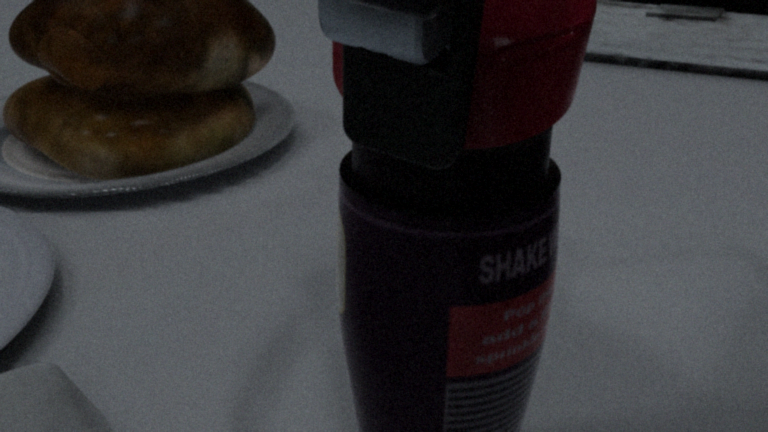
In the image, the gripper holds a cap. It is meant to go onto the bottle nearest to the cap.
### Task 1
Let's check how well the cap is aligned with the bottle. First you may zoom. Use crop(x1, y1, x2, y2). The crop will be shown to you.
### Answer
crop(300, 0, 630, 330)
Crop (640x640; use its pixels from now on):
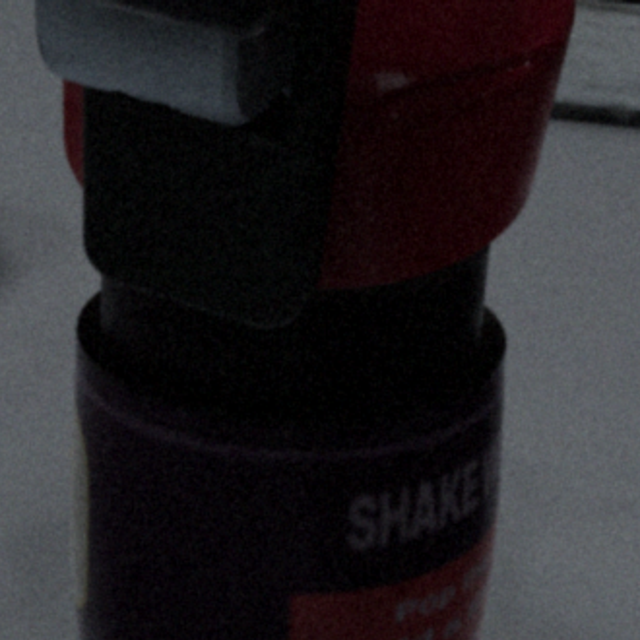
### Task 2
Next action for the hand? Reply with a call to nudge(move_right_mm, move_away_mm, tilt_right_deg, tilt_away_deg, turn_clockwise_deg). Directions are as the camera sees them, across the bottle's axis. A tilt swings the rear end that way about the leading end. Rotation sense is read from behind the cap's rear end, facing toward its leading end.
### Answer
nudge(-0.1, 0.0, -3, 18, 0)
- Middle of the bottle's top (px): [293, 228]
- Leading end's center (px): [298, 138]
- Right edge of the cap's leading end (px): [534, 156]
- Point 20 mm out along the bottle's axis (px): [301, 43]
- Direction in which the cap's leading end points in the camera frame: [-0.03, 0.70, 0.71]
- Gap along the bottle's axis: 10.0 mm
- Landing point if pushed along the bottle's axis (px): [294, 228]
